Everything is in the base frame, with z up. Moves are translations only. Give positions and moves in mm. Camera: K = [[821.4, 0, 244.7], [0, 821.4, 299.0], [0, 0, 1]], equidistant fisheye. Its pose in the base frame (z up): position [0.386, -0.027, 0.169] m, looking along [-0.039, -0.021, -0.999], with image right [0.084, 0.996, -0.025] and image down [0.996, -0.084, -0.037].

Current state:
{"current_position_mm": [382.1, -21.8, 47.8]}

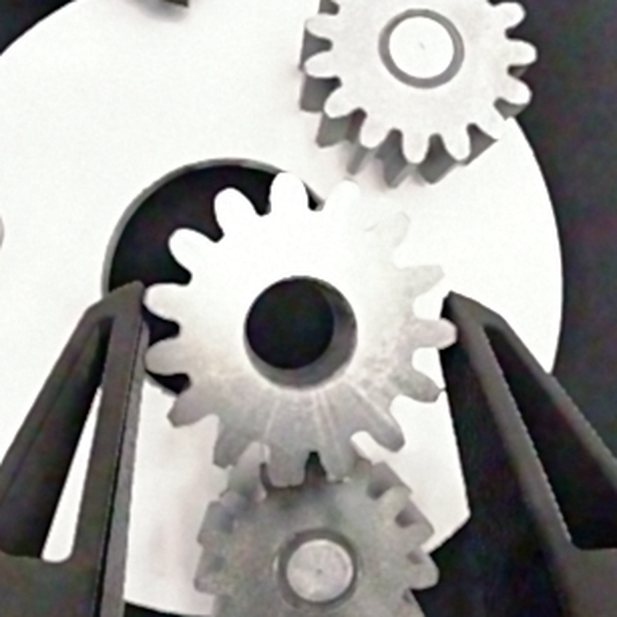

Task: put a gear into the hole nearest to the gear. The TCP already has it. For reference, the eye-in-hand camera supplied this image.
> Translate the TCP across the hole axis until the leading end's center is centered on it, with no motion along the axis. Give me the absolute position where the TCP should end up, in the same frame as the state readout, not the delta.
[372.8, -32.6, 47.8]
